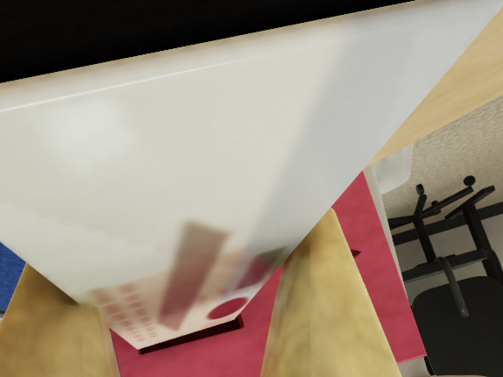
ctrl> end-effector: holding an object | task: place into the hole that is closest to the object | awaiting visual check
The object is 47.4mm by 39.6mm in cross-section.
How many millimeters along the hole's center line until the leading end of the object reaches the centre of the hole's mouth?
Unclear from nearly end-on: about 0 to 9 mm. A look from the side would settle it.

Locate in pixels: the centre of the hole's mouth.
(181, 296)

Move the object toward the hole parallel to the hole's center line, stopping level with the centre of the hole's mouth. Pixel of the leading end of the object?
(174, 296)

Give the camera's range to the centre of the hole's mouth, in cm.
18.0 cm

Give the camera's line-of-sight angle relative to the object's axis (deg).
13°

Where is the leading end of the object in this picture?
(174, 295)

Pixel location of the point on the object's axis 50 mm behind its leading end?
(172, 261)

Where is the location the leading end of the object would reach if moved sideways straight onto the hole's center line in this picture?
(180, 295)

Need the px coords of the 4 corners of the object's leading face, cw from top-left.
(114, 270), (209, 244), (235, 319), (136, 350)

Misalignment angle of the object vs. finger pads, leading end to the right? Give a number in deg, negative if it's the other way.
-1

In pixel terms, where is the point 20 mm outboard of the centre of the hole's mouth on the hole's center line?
(180, 288)

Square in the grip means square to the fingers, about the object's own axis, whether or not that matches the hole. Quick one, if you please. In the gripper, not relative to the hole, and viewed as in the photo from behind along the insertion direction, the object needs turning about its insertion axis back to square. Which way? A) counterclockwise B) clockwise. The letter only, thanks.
B

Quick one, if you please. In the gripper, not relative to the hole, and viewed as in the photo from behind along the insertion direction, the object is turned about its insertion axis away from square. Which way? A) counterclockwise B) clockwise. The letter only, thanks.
A

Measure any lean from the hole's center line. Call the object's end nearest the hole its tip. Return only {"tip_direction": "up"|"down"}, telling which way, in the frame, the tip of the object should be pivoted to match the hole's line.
{"tip_direction": "up"}
